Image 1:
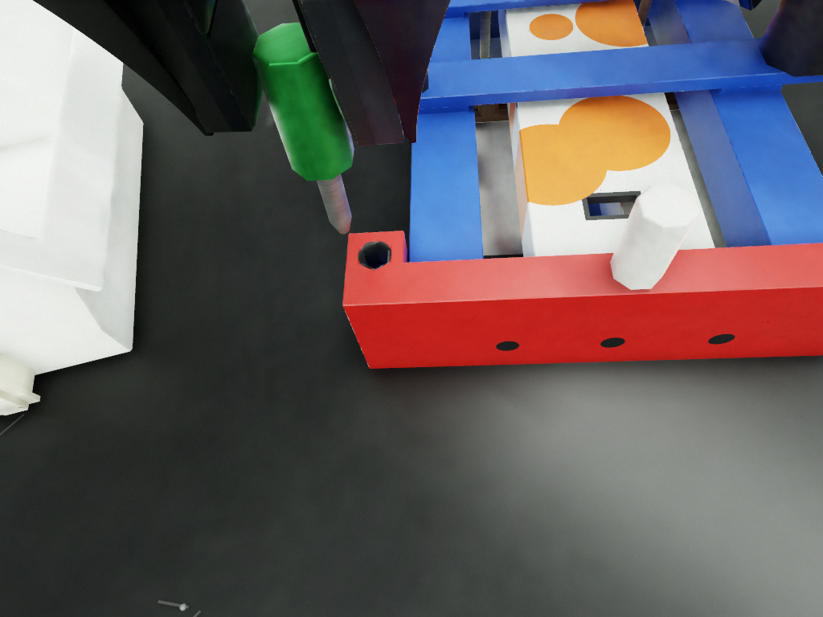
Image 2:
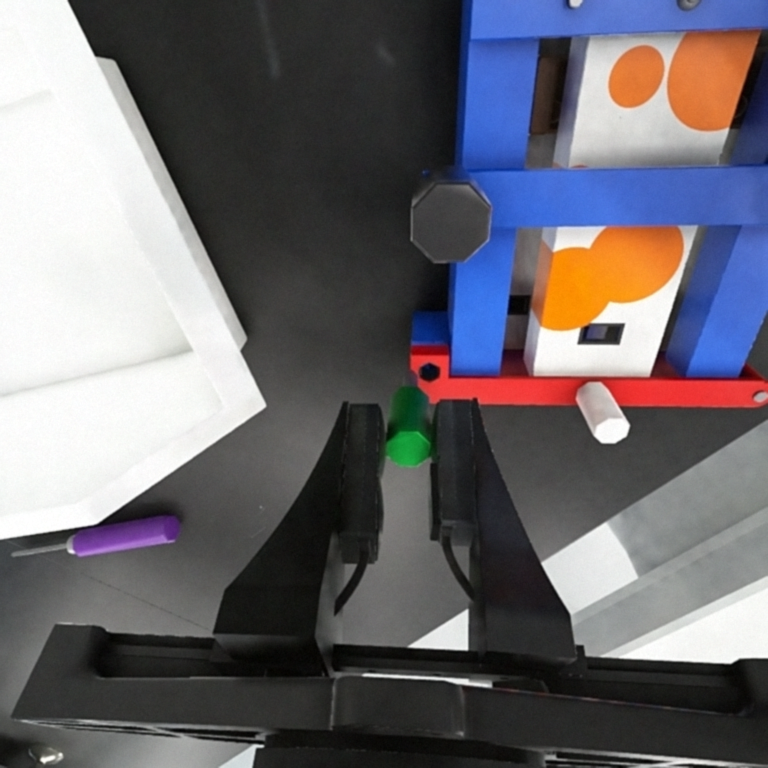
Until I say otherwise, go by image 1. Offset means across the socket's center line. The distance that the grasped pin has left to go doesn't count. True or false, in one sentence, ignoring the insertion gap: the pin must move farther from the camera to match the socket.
False, it must not move farther from the camera.
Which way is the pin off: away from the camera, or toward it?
away
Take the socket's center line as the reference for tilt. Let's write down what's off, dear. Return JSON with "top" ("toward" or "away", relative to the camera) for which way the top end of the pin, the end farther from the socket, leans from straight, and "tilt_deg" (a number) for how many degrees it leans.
{"top": "away", "tilt_deg": 3.5}
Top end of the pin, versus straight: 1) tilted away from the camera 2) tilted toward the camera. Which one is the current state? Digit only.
1
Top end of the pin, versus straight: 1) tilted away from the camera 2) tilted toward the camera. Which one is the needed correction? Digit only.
2
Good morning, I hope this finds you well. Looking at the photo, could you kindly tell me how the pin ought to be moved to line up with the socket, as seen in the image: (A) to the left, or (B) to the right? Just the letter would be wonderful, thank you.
B
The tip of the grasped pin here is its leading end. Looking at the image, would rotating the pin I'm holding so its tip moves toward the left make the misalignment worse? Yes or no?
Yes
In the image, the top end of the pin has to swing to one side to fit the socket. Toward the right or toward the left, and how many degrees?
Toward the left, 1.6°
